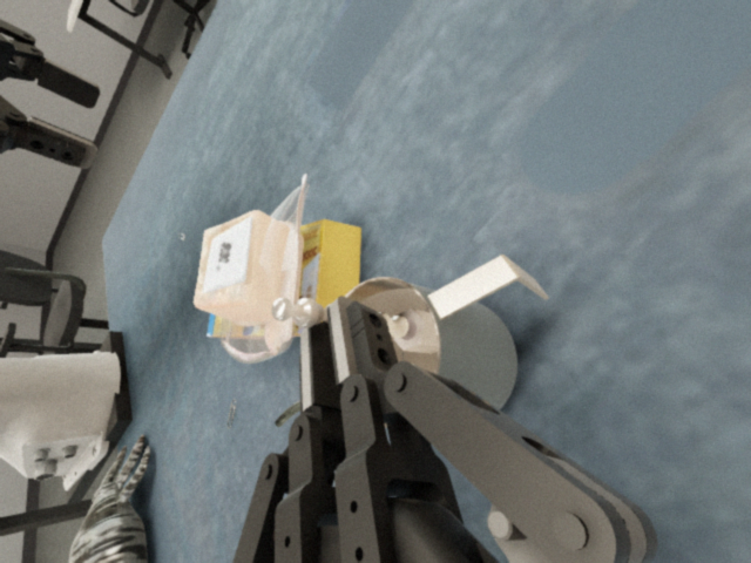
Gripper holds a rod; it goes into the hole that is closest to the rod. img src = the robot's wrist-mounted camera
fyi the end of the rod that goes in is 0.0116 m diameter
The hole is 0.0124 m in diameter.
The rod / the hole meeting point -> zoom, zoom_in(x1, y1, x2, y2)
zoom_in(340, 280, 460, 400)
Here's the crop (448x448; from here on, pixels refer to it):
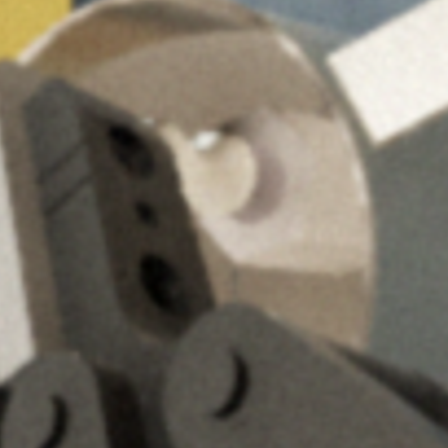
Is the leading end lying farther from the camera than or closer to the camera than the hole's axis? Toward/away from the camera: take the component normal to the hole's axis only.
Closer
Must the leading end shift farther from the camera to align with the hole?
Yes
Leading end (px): x=224, y=173
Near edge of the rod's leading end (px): x=258, y=180
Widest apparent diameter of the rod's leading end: 82 px
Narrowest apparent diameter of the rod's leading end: 68 px
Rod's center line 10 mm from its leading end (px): x=183, y=167
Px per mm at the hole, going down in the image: 6.7
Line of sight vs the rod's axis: 34°
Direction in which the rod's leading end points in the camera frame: [0.61, 0.18, 0.77]
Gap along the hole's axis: 12.9 mm
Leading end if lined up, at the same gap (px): x=200, y=173
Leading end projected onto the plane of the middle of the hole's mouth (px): x=273, y=183
